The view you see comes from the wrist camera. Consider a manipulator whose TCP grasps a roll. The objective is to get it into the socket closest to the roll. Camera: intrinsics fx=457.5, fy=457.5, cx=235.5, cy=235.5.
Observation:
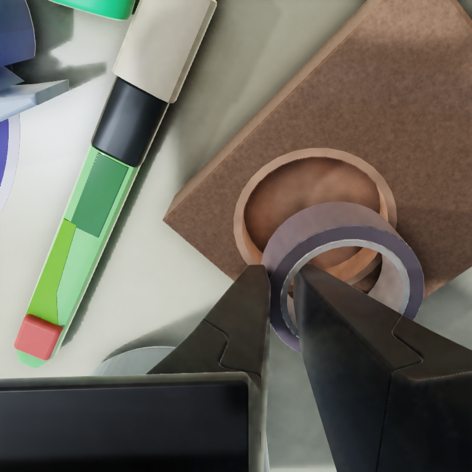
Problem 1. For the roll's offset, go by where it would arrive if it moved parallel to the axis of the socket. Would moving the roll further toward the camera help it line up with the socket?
Yes
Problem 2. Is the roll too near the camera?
No
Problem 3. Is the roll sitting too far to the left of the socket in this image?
No
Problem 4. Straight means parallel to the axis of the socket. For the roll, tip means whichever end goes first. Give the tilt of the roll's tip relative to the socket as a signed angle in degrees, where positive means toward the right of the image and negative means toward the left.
-6°
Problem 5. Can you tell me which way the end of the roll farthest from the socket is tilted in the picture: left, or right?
Right
